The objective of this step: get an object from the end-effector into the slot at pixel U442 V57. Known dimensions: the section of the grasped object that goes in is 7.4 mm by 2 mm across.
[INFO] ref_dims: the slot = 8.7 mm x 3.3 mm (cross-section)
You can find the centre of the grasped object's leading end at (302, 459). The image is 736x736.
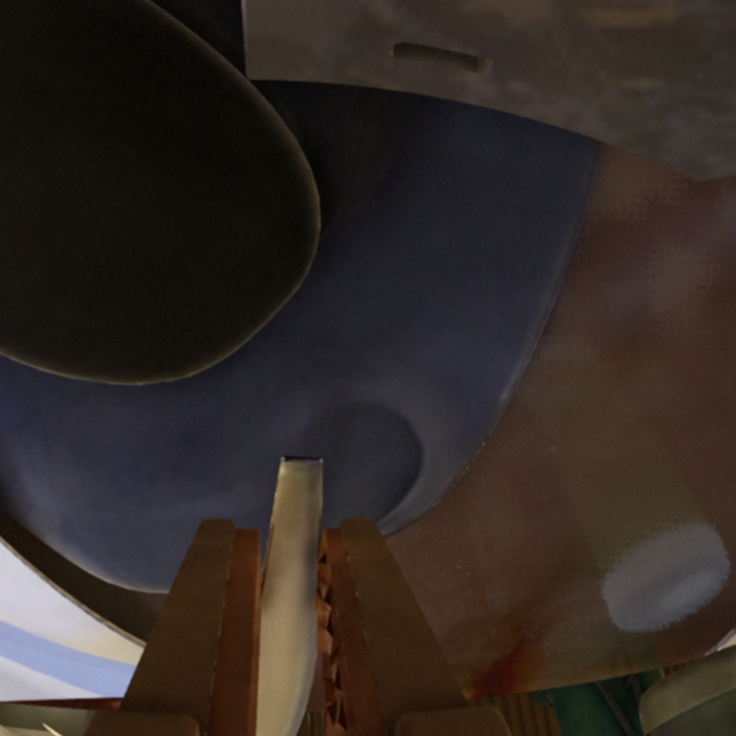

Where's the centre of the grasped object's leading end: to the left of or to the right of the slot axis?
Left

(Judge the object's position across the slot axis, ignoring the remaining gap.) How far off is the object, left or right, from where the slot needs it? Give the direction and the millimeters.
12.0 mm left

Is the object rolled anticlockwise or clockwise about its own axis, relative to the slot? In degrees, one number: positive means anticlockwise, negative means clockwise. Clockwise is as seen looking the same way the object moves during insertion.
1

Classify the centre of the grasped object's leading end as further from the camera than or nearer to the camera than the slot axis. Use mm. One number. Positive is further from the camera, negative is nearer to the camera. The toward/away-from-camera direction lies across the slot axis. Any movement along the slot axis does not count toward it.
10.5

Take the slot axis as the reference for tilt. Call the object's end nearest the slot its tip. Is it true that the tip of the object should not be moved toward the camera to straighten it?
Yes

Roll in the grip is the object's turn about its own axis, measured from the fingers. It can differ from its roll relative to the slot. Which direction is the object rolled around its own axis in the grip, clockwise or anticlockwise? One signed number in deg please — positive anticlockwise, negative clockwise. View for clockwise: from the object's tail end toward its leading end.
0

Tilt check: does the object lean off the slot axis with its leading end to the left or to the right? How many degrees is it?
Right, 3 degrees

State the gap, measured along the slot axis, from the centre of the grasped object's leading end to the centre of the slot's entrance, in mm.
40.4 mm

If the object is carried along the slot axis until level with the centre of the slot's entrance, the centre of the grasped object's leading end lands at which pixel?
(313, 93)

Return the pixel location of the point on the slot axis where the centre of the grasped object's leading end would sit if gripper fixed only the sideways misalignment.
(419, 504)

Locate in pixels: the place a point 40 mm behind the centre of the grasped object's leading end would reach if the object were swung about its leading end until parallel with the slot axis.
(286, 723)

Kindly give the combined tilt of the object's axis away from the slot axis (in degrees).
8 degrees
